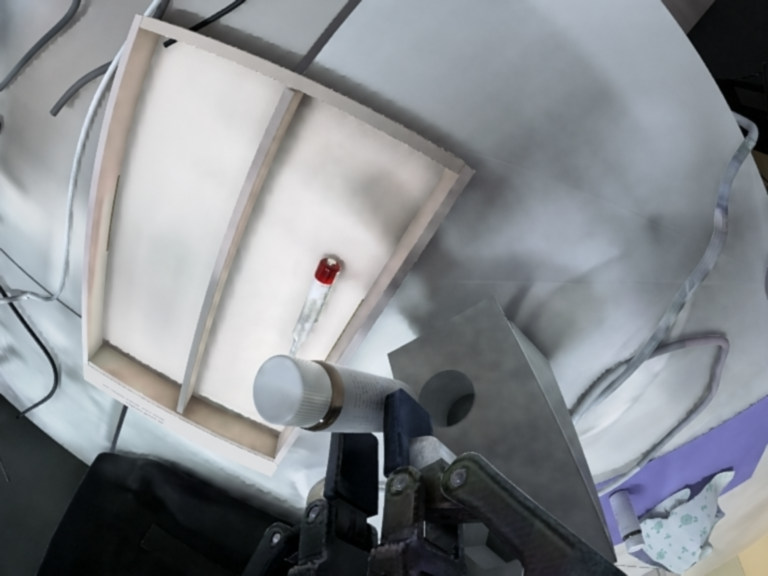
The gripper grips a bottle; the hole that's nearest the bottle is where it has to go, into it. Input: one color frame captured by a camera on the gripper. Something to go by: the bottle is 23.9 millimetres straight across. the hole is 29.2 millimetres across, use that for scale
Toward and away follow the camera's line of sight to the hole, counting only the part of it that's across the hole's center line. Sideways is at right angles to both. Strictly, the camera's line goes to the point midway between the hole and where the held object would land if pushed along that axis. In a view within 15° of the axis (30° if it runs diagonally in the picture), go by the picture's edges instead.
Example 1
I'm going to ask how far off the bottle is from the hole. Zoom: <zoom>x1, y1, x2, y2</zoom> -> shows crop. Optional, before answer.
<zoom>220, 210, 510, 500</zoom>
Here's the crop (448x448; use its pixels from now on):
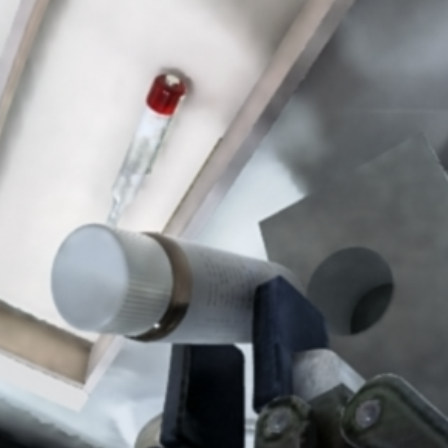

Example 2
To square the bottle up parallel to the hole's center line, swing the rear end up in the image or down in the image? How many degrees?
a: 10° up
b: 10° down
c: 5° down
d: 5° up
a

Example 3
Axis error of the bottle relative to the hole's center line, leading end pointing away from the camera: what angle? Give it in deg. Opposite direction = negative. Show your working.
Leading end at (270, 303)
50 mm back along its center line: (168, 290)
If it were straight, that would be at (164, 236)
The difference has a component of 30.0 px toward the camera
At about 3.1 px/mm, that's 30.0 / 3.1 = 9.7 mm
Its rear end leans asin(9.7 / 50) = 11° that way, so its leading end points away from the camera
Answer: 11

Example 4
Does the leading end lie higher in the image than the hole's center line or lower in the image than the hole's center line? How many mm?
lower, 16.5 mm

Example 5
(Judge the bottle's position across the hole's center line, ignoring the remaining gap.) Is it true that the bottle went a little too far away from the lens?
Yes
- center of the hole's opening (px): (348, 290)
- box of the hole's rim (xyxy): [306, 246, 393, 336]
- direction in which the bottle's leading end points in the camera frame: [0.48, 0.31, 0.82]
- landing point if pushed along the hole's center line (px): (296, 319)
